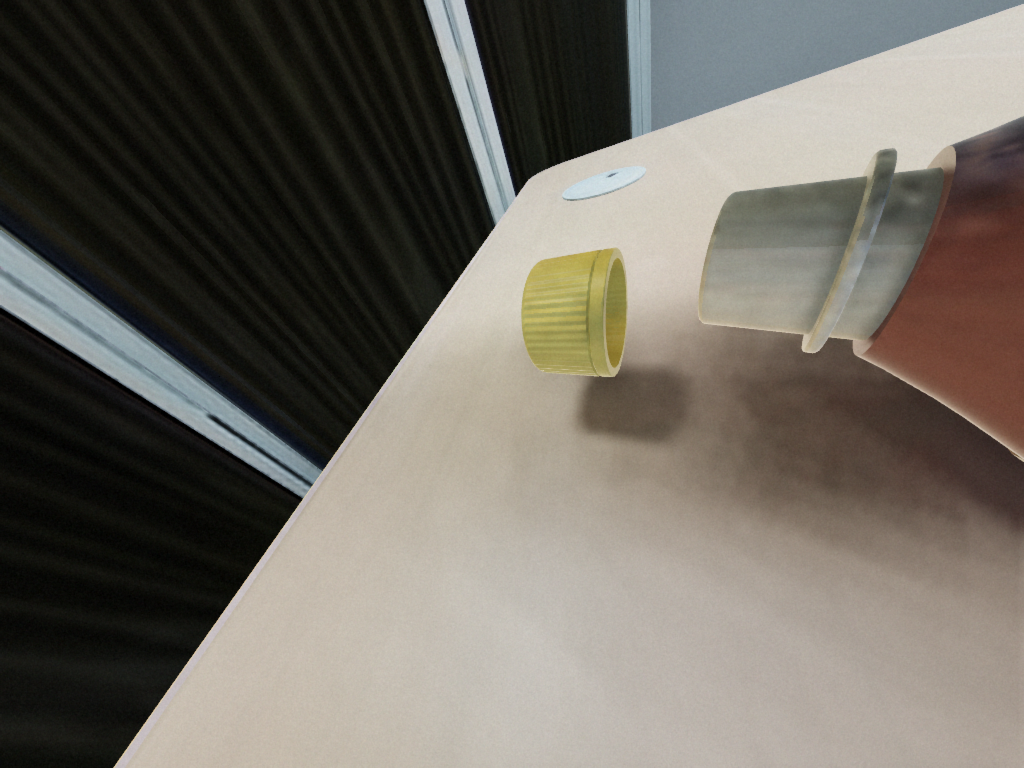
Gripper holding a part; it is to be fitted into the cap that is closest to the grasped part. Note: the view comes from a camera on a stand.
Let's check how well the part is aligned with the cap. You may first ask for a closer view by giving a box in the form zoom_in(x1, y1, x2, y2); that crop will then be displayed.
zoom_in(434, 0, 1024, 590)
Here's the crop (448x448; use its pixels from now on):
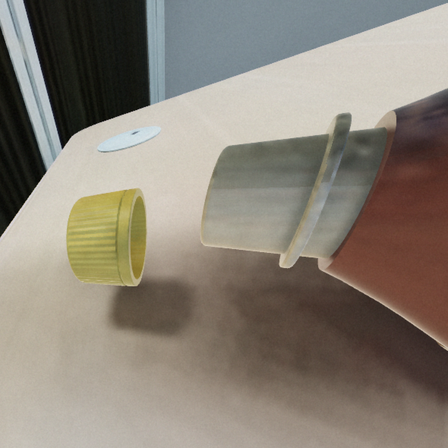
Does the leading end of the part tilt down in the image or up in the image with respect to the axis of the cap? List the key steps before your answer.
Leading end at (214, 199)
30 mm back along its center line: (387, 199)
If it were straight, that would be at (379, 181)
The difference has a component of 21.4 px down in the image
At about 5.34 px/mm, that's 21.4 / 5.34 = 4.0 mm
Its back end leans asin(4.0 / 30) = 8° that way, so its leading end points up in the image
=> Up
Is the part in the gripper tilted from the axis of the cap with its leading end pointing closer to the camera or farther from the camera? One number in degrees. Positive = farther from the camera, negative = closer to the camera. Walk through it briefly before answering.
If it were straight, the part would be seen about 93° from end-on
It's seen about 81° from end-on
Its back end leans 93 - 81 = 12° closer to the camera, so its leading end points farther from the camera
=> 12
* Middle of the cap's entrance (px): (139, 239)
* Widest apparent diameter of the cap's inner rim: 83 px
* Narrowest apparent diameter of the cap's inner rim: 16 px
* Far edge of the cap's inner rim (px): (146, 236)
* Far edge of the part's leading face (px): (220, 202)
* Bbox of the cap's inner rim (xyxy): [130, 196, 146, 279]
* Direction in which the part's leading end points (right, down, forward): [-0.75, -0.25, 0.61]
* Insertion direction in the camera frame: [-0.87, -0.06, 0.49]
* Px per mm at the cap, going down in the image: 3.2
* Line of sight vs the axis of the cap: 80°
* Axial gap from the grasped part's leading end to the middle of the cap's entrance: 19.4 mm
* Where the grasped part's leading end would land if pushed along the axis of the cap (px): (141, 207)
